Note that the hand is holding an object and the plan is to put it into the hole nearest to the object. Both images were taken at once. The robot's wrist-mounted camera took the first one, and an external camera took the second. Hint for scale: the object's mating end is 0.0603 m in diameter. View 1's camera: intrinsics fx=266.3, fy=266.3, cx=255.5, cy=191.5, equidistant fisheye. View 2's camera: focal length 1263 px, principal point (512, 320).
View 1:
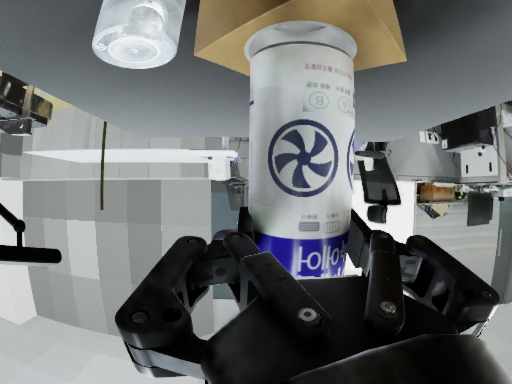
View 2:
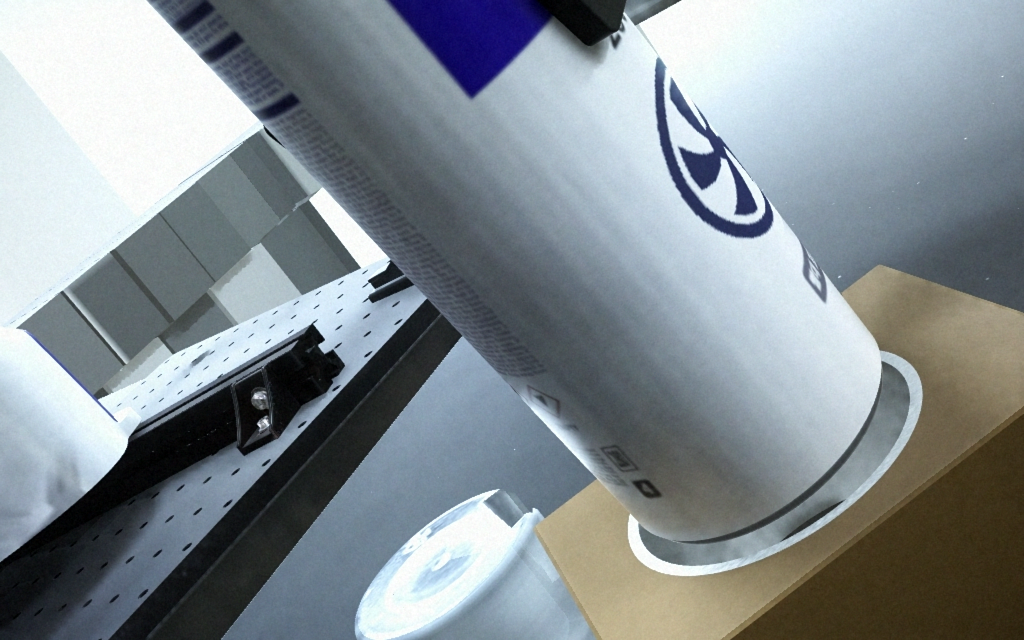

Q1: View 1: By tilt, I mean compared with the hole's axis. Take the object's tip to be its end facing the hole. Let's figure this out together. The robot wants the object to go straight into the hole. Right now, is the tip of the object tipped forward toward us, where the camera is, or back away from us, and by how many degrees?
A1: Forward toward us, 8 degrees.
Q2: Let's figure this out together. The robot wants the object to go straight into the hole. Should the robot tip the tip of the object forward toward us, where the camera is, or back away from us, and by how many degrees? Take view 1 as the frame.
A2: Back away from us, 8 degrees.
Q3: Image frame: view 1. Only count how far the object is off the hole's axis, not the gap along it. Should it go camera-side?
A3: No.
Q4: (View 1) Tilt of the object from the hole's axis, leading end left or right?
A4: right
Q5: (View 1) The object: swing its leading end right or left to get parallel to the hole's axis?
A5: left
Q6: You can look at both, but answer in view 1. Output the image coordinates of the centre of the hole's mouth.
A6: (300, 52)
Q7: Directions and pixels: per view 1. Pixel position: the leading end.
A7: (301, 59)
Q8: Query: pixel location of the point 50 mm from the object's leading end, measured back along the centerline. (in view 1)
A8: (301, 142)
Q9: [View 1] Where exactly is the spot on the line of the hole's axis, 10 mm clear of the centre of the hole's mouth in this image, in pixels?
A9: (301, 67)
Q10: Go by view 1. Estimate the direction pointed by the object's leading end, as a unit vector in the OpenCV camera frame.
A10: [0.02, -0.99, -0.14]
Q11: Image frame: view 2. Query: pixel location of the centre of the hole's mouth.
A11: (767, 455)
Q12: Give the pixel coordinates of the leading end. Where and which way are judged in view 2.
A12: (755, 431)
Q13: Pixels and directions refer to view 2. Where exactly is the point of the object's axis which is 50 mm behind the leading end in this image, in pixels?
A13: (609, 259)
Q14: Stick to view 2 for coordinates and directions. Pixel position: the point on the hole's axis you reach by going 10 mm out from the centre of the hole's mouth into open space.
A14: (742, 418)
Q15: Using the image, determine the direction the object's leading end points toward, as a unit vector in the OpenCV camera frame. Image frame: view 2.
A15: [0.63, 0.69, 0.37]
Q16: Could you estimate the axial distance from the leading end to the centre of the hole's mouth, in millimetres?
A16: 5.6 mm
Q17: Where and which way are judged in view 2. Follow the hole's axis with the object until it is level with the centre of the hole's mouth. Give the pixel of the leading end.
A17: (769, 451)
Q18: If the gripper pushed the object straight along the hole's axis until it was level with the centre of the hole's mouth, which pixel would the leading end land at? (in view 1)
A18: (301, 52)
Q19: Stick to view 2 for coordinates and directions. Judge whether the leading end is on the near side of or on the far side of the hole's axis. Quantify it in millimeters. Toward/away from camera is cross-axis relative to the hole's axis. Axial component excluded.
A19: far side, 0.8 mm
